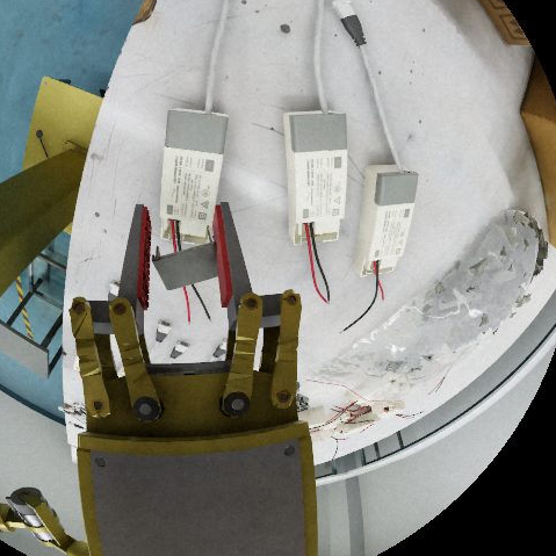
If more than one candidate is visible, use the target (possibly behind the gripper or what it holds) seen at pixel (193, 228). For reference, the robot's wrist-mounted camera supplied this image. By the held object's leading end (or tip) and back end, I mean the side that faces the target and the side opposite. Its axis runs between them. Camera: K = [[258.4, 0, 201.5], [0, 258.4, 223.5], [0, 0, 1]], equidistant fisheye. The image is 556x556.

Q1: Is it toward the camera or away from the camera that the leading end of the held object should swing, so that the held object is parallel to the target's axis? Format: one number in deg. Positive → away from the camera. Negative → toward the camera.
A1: -3.8

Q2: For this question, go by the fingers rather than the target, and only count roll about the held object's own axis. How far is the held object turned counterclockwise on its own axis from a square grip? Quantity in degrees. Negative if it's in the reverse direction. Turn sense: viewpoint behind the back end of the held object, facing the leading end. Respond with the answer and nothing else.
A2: 18.4

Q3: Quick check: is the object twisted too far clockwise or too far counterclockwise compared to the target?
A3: counterclockwise

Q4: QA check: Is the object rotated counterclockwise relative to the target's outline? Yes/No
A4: Yes

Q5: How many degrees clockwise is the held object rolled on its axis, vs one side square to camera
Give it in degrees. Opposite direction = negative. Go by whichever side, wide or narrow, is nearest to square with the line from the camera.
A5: -16.2
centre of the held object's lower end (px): [187, 251]
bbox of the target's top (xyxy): [179, 219, 207, 237]
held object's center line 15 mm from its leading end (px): [188, 265]
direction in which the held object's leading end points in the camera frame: [-0.08, -0.45, 0.89]
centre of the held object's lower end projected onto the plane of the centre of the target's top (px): [193, 228]
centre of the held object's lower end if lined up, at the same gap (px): [187, 251]
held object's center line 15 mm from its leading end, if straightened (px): [184, 265]
